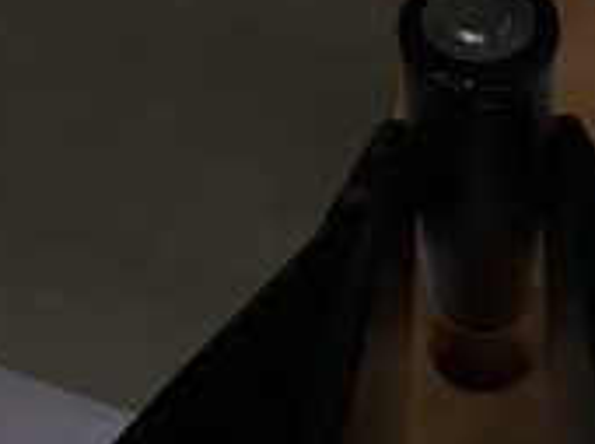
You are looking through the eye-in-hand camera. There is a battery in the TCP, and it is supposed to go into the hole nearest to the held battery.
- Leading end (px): (482, 287)
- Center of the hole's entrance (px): (483, 343)
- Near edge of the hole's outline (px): (483, 392)
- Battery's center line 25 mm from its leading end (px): (481, 213)
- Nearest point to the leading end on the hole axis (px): (482, 296)
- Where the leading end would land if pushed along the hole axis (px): (482, 335)
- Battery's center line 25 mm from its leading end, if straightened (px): (480, 201)
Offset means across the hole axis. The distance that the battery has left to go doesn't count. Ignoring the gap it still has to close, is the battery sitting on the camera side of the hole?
No
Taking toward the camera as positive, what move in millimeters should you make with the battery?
1.7 mm
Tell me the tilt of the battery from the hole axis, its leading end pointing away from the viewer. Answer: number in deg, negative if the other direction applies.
+5
